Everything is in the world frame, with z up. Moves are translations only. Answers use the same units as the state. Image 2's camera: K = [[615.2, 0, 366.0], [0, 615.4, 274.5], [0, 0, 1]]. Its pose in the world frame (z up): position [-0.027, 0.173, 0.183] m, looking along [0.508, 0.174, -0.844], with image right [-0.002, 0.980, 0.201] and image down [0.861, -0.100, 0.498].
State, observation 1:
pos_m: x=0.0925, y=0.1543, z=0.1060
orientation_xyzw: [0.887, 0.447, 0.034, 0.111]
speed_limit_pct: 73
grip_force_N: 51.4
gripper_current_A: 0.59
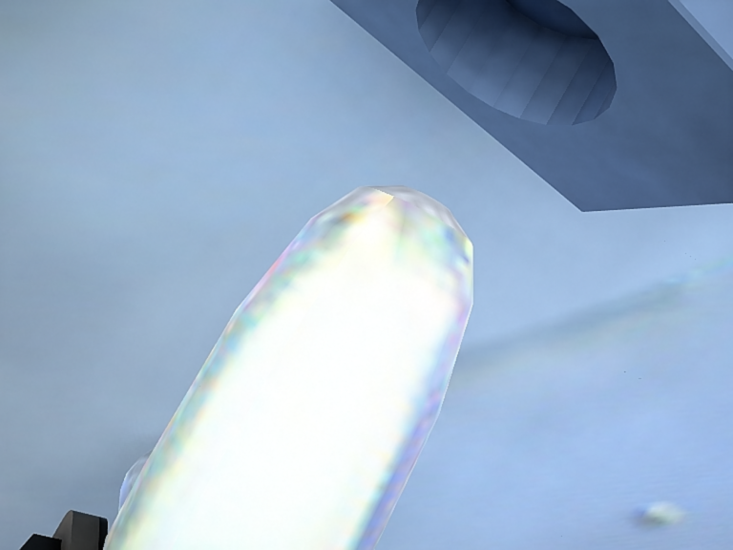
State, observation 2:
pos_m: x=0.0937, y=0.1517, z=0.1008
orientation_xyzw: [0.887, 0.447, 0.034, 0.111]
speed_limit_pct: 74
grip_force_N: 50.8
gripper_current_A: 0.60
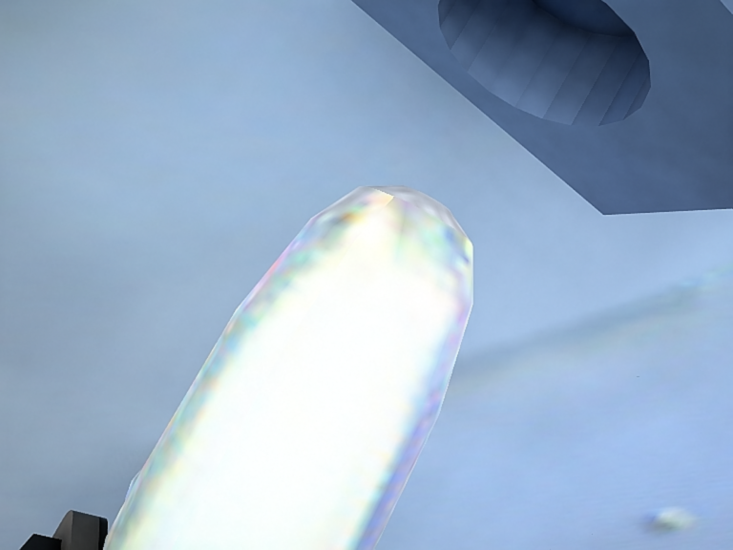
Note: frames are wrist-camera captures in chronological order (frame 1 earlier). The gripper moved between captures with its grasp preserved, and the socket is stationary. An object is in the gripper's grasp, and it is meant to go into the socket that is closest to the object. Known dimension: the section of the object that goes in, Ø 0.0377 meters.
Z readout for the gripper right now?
0.1008 m
